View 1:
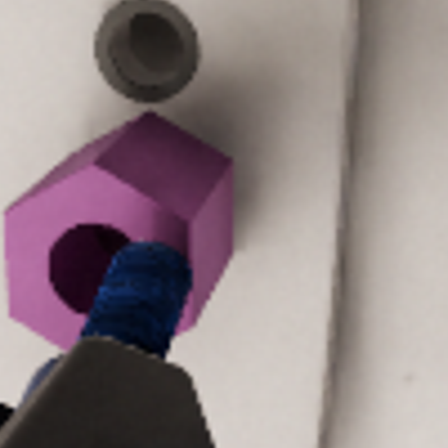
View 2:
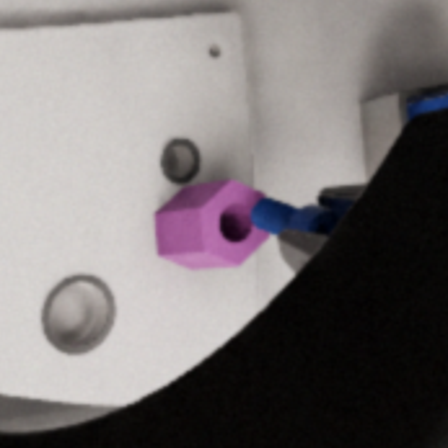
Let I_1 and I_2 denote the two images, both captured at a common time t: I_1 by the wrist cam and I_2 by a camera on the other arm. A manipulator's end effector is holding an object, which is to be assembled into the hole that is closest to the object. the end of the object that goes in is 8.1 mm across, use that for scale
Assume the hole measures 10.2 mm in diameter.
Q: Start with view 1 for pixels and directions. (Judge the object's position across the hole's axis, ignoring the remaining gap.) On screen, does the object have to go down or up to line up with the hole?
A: Down

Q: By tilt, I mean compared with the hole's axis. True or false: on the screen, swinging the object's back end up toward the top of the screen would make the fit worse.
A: False

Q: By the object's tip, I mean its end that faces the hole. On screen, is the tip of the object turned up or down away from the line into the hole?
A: up

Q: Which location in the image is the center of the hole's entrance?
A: (96, 271)

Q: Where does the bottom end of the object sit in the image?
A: (153, 272)

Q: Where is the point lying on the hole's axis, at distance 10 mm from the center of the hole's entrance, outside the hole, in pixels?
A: (68, 305)

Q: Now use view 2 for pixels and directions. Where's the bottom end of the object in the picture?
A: (262, 212)

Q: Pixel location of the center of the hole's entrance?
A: (236, 222)

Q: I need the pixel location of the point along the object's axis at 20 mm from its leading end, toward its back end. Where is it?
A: (305, 229)

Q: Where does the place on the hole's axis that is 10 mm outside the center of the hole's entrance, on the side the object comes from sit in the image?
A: (257, 220)

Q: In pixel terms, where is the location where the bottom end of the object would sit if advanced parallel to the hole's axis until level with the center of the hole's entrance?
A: (257, 213)

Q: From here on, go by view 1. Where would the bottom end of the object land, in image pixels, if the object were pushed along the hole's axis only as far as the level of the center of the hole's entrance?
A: (159, 263)

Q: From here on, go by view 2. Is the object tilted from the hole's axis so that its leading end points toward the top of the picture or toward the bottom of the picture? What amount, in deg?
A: Up, 16°

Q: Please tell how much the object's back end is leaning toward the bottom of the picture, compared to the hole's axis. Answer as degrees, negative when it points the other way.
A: 16
